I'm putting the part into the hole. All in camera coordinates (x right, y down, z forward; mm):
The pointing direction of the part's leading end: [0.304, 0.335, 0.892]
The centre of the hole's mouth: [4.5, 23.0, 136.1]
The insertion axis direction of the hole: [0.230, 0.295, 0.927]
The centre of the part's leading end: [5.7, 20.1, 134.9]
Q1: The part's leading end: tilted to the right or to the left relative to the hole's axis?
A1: Right

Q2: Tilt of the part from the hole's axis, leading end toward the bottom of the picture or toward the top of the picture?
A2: Down

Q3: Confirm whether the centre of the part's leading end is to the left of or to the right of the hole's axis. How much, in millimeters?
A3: Right, 2 mm

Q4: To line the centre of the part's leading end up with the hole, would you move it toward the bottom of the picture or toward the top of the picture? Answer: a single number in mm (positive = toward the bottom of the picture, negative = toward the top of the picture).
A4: 2
